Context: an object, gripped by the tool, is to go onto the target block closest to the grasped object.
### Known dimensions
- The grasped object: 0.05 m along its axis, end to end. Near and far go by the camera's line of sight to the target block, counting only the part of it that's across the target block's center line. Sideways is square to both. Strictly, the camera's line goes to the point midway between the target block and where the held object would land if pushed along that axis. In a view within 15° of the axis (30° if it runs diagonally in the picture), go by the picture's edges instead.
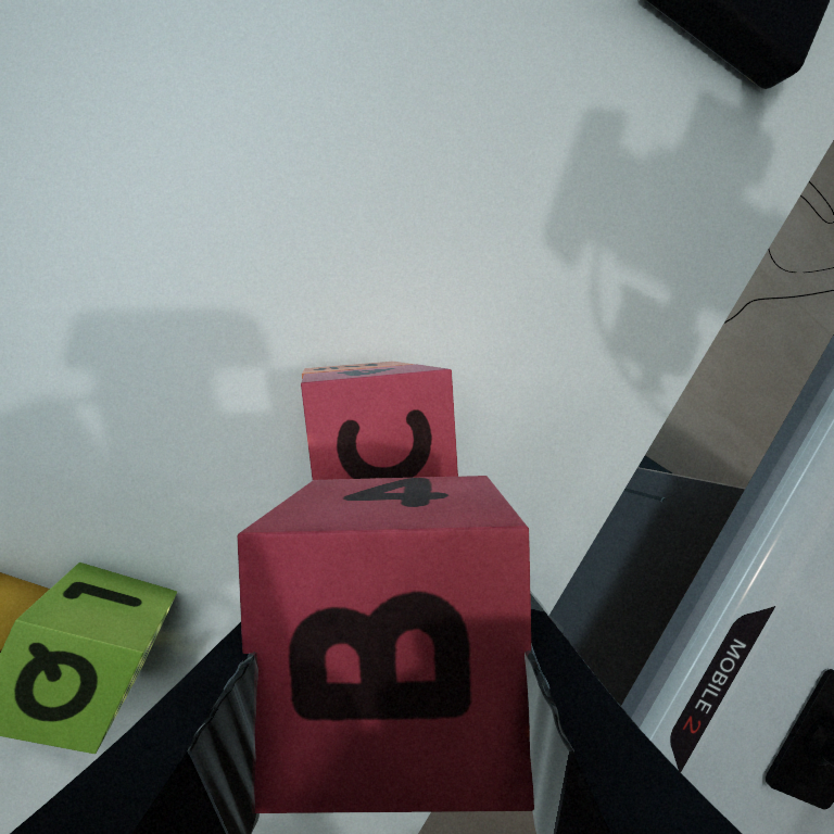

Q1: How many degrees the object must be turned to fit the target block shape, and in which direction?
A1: 3° counterclockwise

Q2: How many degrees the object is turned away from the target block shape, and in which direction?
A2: 3° clockwise

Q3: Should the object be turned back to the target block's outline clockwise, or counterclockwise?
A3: counterclockwise

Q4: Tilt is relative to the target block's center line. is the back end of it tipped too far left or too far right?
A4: left

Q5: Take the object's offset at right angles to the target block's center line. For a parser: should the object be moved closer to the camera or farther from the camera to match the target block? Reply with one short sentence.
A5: It should be moved closer to the camera.

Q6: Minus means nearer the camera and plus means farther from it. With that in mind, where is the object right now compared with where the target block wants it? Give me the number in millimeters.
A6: +25 mm

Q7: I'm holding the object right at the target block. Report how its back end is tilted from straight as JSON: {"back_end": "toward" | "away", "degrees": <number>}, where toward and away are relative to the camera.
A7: {"back_end": "toward", "degrees": 12}

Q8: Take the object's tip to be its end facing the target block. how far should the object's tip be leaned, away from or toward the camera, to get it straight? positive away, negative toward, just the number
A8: -12°
